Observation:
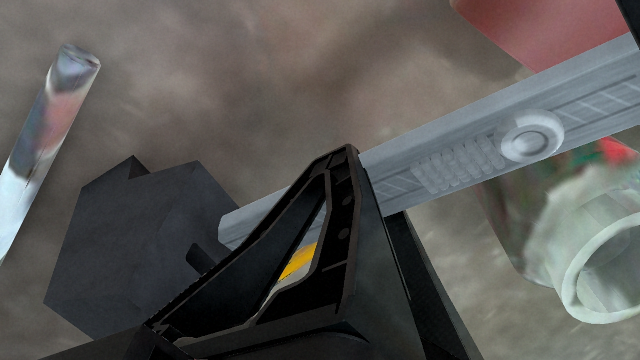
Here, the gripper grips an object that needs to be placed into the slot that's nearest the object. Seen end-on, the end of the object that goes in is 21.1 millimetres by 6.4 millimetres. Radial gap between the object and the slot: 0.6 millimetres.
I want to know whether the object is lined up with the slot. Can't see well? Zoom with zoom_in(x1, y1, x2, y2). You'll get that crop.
zoom_in(160, 30, 490, 360)
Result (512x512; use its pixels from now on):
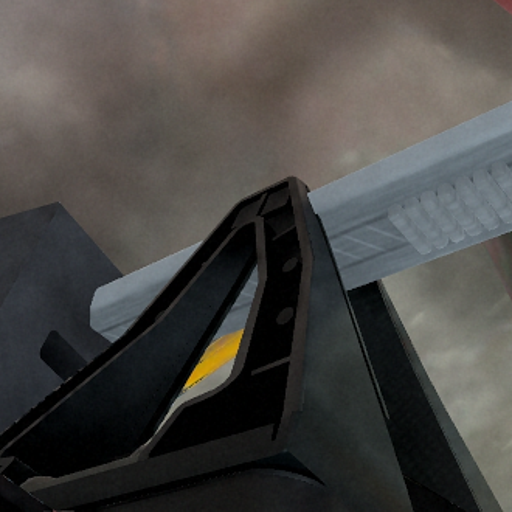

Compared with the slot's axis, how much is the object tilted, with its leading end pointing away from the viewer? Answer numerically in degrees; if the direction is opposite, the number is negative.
2

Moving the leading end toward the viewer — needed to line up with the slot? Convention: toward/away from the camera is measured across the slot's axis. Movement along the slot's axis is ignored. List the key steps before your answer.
Leading end at (112, 331), slot at (76, 372)
Gap along the axis ≈ 9.2 mm
Pushed straight in, it lands at (80, 336)
Its miss has a component of 8.4 px away from the viewer
Scale that way ≈ 3.27 px/mm
Offset = 8.4 / 3.27 = 2.6 mm
Answer: yes

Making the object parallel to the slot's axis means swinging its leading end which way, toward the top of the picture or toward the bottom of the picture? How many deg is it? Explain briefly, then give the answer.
Leading end at (112, 331)
50 mm back along its center line: (301, 255)
If it were straight, that would be at (316, 297)
The difference has a component of 43.4 px toward the top of the picture
At about 5.48 px/mm, that's 43.4 / 5.48 = 7.9 mm
Its rear end leans asin(7.9 / 50) = 9° that way, so its leading end points toward the bottom of the picture
Answer: up, 9°

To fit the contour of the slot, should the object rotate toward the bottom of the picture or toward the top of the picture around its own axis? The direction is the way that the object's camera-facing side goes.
up

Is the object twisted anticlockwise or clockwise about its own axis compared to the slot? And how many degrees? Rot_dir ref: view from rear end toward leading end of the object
anticlockwise, 5°

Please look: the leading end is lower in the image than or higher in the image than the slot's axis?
higher

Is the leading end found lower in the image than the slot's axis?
no
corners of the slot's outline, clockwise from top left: (52, 326), (113, 387), (100, 416), (37, 355)
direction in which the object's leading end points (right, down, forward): [-0.77, 0.34, 0.53]
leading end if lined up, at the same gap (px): (108, 368)
